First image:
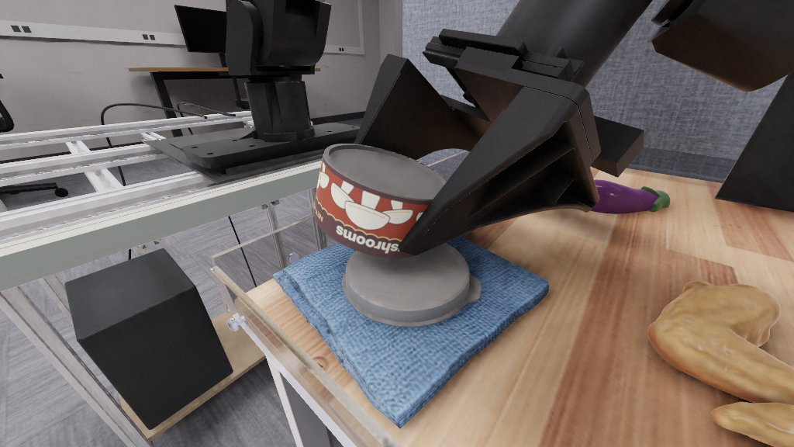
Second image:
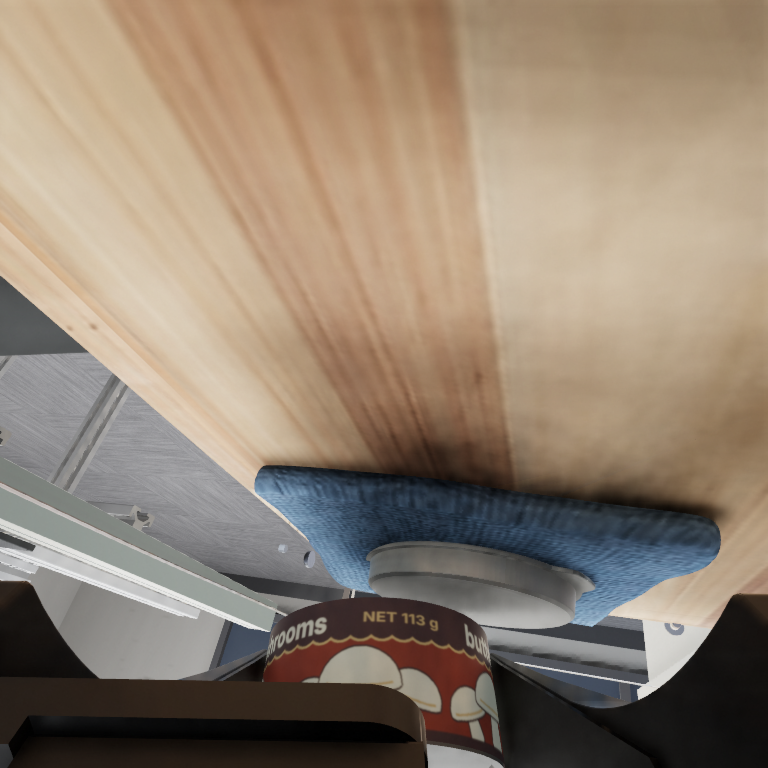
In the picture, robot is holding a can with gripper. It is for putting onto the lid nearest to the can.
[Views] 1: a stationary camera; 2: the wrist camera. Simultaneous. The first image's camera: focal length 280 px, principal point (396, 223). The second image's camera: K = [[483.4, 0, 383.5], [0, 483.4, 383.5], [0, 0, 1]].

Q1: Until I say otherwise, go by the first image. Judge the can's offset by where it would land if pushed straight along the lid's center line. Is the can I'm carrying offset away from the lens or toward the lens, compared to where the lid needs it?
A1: It's offset away from the lens.
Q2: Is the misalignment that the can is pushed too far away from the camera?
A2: Yes
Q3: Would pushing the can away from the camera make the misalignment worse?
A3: Yes
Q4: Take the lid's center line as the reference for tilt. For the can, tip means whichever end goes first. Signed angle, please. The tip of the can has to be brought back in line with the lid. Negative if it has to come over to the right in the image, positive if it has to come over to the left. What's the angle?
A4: -17°
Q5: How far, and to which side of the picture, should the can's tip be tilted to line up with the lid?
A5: 17° to the right
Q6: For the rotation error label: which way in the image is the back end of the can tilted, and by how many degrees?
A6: Right, 17°
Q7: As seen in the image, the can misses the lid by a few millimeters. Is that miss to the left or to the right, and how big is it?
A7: To the left, 17 mm
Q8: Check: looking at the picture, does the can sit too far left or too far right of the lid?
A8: Too far left
